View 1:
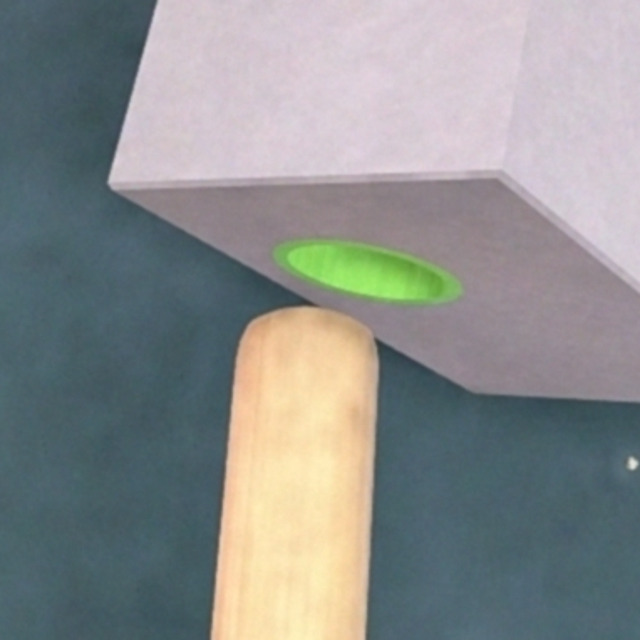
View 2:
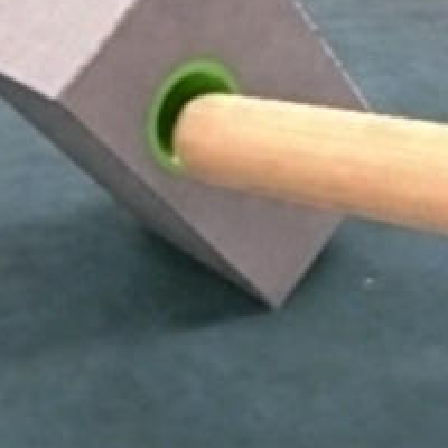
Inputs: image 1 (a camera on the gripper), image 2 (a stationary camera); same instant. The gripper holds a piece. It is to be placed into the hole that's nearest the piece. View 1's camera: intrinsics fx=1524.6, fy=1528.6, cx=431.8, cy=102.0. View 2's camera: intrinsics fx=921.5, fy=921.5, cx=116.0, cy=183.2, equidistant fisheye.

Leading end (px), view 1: (310, 321)
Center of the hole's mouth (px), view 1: (367, 273)
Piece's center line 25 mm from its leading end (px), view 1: (292, 550)
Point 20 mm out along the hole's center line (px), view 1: (332, 450)
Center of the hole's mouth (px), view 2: (196, 118)
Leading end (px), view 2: (196, 135)
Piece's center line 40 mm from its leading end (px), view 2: (380, 165)
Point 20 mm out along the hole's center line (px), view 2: (267, 150)
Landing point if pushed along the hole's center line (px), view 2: (174, 125)
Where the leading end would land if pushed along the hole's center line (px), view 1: (323, 263)
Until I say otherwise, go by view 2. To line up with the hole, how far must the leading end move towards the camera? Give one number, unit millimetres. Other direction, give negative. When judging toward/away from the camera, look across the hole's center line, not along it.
-4.3
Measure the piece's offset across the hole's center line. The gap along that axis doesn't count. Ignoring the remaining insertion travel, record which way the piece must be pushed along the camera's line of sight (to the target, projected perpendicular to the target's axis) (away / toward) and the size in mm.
Away, 4.3 mm
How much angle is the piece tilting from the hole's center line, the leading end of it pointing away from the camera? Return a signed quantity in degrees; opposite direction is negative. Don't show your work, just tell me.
-1
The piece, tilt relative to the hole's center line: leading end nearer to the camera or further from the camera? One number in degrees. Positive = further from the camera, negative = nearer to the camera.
-1
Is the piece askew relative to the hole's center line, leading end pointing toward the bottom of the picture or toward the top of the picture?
Down
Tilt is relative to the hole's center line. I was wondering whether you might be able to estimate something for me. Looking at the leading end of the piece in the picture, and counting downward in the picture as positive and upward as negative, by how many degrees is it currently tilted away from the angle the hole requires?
+11°
